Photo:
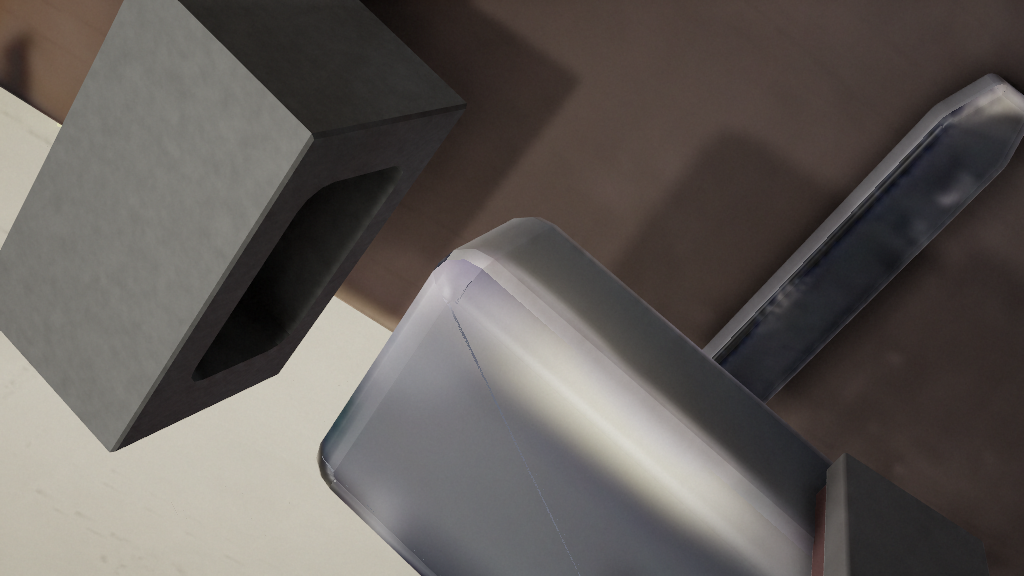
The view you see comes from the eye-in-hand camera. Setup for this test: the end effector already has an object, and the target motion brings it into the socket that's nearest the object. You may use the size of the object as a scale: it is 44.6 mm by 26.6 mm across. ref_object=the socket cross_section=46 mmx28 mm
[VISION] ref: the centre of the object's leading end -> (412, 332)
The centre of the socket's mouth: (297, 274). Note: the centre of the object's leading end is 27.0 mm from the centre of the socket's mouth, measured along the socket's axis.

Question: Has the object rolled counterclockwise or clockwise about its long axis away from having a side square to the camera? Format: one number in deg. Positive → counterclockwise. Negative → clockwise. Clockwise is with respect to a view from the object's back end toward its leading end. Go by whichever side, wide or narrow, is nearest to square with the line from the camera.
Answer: +36

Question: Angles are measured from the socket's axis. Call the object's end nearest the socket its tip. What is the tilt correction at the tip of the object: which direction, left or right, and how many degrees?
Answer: Right, 3°

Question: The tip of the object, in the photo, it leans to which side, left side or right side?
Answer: left

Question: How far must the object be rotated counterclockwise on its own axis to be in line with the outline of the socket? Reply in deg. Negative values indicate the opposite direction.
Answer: -3

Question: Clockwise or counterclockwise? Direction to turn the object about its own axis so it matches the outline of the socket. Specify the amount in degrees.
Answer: Clockwise, 3 degrees

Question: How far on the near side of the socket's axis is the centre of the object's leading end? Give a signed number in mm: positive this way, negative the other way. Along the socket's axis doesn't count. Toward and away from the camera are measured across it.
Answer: +29.0

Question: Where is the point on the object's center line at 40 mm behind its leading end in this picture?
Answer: (631, 530)

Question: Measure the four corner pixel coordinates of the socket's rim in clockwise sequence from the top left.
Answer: (313, 187), (412, 161), (285, 343), (181, 389)

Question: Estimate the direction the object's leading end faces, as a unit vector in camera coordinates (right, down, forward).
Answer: [-0.74, -0.65, 0.17]

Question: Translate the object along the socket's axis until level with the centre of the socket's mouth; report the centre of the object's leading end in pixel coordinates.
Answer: (283, 200)

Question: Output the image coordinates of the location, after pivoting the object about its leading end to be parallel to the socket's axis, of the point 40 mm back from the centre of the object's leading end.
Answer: (620, 543)

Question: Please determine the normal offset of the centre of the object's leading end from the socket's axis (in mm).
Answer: 29.7 mm
